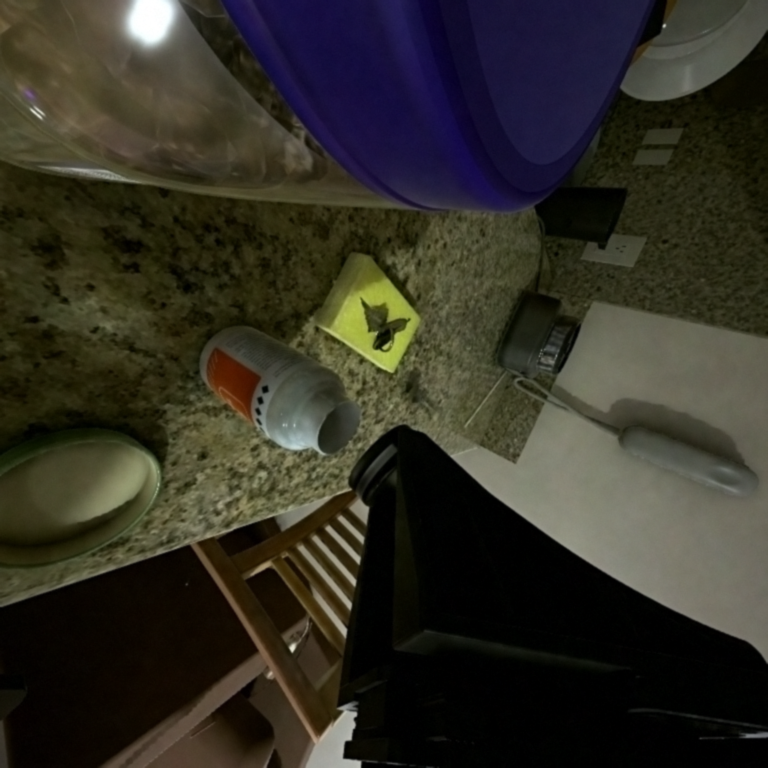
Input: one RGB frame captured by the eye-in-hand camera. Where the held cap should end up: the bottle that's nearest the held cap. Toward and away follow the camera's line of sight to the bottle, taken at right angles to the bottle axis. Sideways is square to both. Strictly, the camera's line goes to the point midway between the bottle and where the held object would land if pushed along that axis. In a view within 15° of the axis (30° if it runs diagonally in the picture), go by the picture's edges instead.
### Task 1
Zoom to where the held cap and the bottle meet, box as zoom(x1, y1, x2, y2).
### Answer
zoom(270, 370, 420, 520)
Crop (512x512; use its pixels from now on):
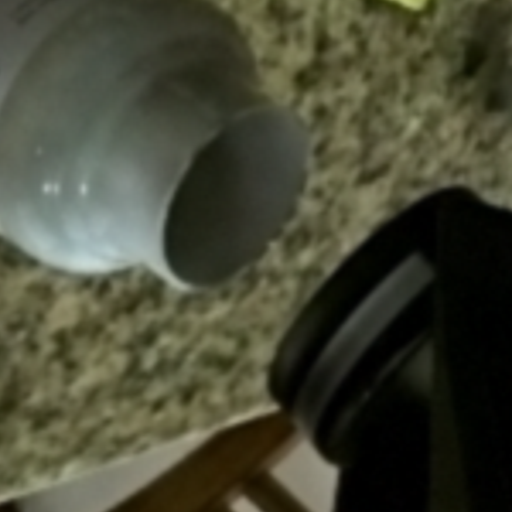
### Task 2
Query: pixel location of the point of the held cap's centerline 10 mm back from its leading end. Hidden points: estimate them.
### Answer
(423, 341)
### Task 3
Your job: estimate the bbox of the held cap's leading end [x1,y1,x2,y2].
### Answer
[264, 182, 472, 397]
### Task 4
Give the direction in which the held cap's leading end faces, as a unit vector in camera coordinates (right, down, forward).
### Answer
[-0.69, -0.60, 0.41]
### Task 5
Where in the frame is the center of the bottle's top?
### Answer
(239, 198)
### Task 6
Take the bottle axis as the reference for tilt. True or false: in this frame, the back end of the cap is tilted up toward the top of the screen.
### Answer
False
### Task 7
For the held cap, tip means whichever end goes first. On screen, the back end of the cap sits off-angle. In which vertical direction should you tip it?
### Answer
Up
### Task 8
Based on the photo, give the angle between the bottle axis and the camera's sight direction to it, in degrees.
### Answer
55.3
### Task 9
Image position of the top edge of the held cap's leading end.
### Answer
(470, 188)
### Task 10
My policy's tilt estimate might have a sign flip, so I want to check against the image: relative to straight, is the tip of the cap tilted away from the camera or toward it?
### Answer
The tip is tilted toward the camera.
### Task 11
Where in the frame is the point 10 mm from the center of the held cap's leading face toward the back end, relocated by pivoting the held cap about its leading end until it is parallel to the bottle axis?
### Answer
(428, 327)
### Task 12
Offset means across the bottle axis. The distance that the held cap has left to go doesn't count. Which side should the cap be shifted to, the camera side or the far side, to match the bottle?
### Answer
The camera side, 5.5 mm.
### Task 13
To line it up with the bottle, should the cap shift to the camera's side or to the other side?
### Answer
the camera's side
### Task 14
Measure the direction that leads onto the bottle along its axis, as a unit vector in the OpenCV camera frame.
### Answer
[-0.76, -0.38, 0.53]
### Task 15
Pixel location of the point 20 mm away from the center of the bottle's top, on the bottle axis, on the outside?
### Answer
(336, 262)
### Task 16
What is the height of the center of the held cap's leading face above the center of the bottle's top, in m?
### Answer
0.0246
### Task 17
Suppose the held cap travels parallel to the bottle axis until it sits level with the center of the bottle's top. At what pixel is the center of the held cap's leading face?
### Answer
(254, 212)
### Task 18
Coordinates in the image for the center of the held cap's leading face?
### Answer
(373, 291)
